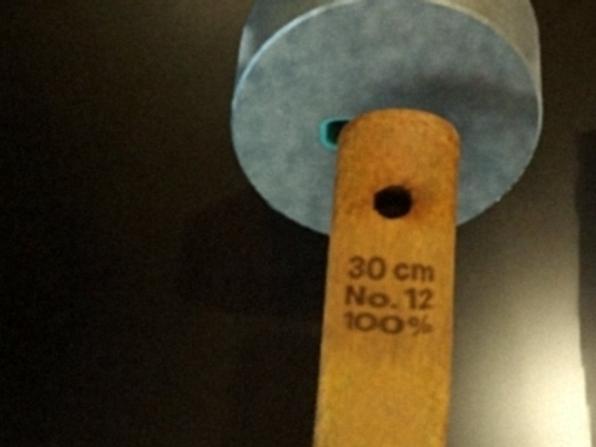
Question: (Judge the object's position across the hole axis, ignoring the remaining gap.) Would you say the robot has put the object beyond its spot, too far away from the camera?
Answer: No
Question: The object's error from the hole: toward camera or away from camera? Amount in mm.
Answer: Toward camera, 11.5 mm.
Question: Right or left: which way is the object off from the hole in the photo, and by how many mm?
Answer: Right, 3.0 mm
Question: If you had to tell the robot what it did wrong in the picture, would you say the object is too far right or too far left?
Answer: I'd say it's too far right.
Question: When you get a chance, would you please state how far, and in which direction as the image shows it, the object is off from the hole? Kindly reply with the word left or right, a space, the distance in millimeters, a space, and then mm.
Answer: right 3.0 mm
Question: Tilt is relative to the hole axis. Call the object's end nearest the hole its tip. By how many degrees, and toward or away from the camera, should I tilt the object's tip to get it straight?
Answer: 7 degrees, away from the camera.
